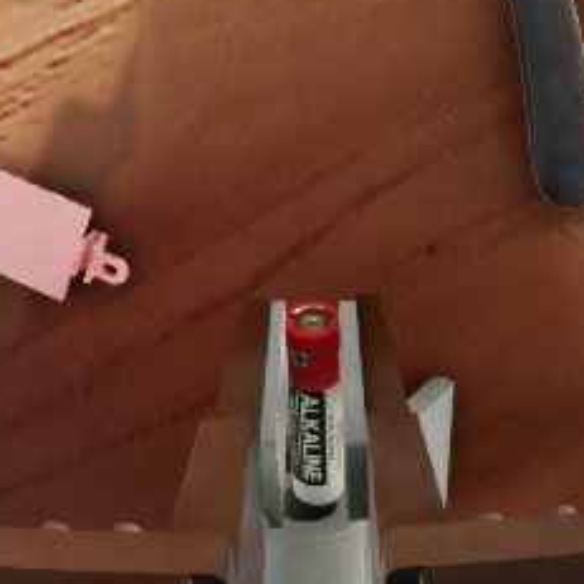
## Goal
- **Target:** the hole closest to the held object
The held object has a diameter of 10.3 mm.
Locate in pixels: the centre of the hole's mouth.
[306, 502]

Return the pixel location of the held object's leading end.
[318, 487]

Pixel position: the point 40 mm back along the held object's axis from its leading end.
[312, 333]

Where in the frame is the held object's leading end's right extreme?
[344, 486]

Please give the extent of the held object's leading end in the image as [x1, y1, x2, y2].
[293, 469, 343, 506]

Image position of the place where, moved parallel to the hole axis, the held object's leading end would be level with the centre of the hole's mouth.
[318, 503]

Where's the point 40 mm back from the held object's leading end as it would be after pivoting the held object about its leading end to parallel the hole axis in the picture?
[316, 308]

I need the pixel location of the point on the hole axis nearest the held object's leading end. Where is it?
[305, 487]

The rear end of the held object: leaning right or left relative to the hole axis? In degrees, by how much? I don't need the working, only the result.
Left, 1°

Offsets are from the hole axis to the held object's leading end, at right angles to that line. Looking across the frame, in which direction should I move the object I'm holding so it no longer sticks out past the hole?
To the left.

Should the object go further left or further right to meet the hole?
left

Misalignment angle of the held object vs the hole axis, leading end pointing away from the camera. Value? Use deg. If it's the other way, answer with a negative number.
13

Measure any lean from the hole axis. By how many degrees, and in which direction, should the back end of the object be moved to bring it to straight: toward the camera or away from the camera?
13°, away from the camera
